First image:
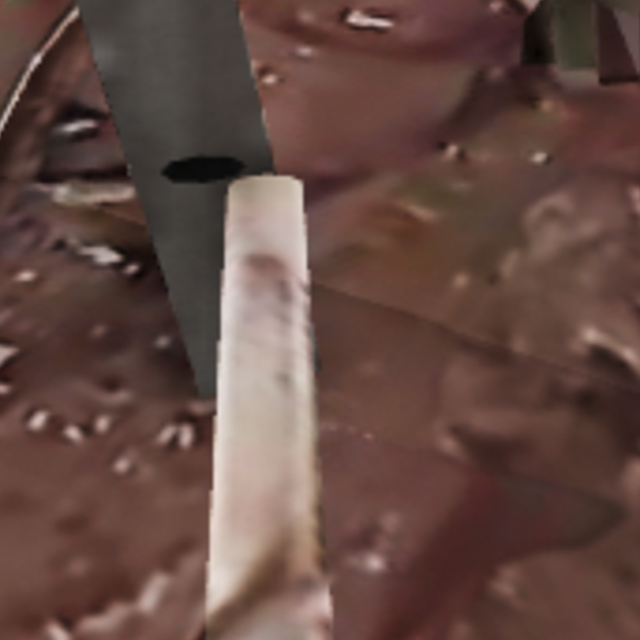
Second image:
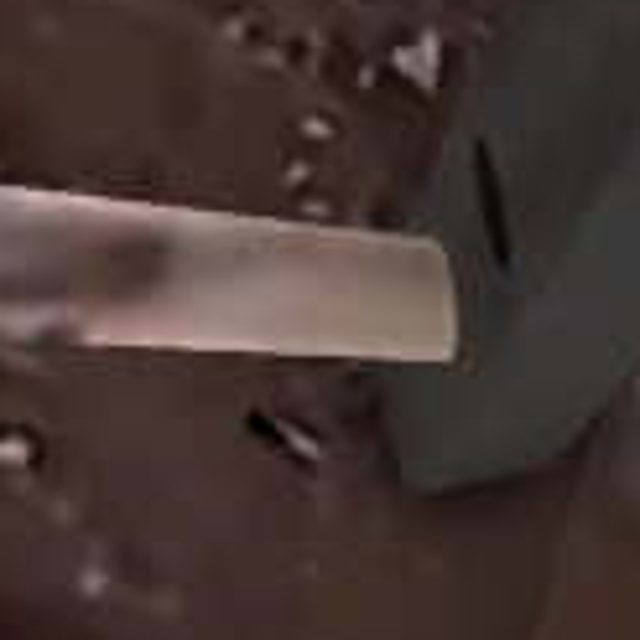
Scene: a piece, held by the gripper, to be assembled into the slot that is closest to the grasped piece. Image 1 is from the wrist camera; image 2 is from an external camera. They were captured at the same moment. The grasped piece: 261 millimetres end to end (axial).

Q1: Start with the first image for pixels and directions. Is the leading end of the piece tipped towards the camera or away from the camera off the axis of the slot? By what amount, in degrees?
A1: 17° away

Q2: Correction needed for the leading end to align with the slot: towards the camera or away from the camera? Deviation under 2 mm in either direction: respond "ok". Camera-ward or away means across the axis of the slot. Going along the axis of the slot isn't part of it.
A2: ok

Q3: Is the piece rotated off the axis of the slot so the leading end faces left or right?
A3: Right

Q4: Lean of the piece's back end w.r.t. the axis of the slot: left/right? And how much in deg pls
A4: 6° left
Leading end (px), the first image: [264, 184]
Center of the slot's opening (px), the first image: [203, 169]
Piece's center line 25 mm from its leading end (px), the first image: [265, 250]
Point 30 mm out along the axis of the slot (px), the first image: [219, 282]
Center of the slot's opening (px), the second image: [491, 204]
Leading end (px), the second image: [443, 299]
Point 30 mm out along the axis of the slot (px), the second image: [215, 231]
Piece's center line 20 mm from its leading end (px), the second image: [264, 284]
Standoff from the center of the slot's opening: 8.7 mm
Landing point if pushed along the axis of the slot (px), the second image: [519, 289]
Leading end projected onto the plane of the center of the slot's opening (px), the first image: [258, 154]

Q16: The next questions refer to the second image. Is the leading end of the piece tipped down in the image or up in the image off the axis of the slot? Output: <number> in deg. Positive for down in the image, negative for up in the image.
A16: 12

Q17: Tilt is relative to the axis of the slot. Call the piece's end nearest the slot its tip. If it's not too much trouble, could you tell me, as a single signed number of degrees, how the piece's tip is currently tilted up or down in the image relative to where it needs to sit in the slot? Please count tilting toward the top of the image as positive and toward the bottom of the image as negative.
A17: -12°
